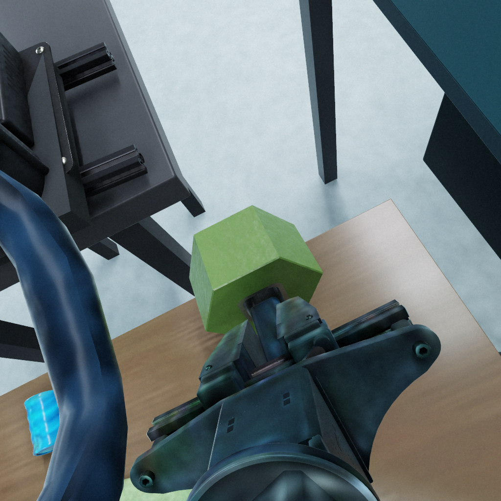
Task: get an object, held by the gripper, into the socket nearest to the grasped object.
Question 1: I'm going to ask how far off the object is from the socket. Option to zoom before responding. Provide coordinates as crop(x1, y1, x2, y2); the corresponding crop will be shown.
crop(200, 270, 310, 380)
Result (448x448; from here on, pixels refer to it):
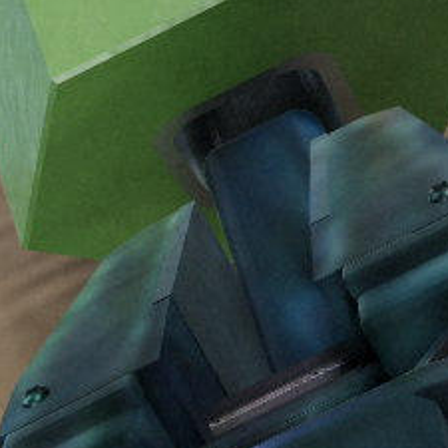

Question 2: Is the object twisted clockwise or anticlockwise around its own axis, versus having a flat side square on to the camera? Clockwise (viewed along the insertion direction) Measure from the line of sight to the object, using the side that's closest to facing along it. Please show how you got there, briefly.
Across its leading end, its midline runs from (218, 178) to (323, 126)
Square to the camera, that would run from (214, 173) to (325, 131)
So it's rolled about 10° anticlockwise
Answer: Anticlockwise

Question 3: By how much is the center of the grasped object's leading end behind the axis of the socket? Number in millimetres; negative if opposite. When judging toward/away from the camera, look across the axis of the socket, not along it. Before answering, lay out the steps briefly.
Leading end at (270, 152), socket at (261, 133)
Gap along the axis ≈ 3.2 mm
Pushed straight in, it lands at (261, 132)
Its miss has a component of 1.4 px toward the viewer
Scale that way ≈ 4.19 px/mm
Offset = 1.4 / 4.19 = 0.3 mm
Answer: -0.3

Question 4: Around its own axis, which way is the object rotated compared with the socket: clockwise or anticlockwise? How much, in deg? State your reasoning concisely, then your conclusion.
Across its leading end, its midline runs from (218, 178) to (323, 126)
Matched to the socket, that would run from (216, 177) to (324, 128)
So it's rolled about 3° anticlockwise
Answer: Anticlockwise, 3 degrees

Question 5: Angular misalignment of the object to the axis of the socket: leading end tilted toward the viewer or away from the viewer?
Away

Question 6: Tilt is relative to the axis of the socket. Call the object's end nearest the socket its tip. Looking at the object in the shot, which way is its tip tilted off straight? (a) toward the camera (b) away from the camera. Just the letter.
b

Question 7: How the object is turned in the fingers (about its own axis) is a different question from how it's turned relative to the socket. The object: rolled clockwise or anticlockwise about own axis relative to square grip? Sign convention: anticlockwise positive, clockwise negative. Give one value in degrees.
-1

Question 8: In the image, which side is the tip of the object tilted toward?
Right

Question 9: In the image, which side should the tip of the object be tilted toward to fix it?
Left
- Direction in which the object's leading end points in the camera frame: [-0.26, -0.65, 0.71]
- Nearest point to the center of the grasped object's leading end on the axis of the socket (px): (270, 153)
